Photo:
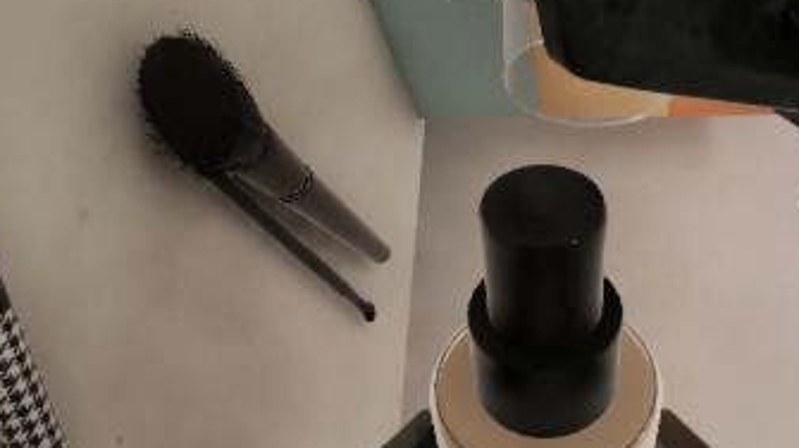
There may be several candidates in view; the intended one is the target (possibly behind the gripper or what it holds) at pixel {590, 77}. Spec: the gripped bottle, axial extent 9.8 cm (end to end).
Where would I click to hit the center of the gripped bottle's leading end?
(543, 200)
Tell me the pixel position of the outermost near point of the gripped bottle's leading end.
(541, 247)
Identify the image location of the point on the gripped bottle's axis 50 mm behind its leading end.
(547, 419)
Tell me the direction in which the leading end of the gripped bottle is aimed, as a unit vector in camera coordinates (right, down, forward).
[0.02, -0.68, -0.73]
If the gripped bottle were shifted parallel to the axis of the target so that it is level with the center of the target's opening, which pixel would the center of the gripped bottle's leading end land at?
(542, 144)
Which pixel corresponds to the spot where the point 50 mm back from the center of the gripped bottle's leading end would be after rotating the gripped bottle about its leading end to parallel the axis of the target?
(547, 429)
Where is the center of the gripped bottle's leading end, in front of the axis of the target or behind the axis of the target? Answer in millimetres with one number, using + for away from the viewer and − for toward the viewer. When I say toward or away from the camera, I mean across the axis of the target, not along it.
-14.8
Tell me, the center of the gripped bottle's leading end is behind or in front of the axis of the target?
In front
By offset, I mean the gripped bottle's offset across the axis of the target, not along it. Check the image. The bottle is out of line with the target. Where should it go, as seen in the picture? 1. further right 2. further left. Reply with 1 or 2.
1
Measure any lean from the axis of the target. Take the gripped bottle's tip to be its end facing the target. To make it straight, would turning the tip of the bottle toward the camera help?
No
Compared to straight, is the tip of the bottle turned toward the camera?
Yes
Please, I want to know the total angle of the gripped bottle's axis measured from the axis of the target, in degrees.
2 deg
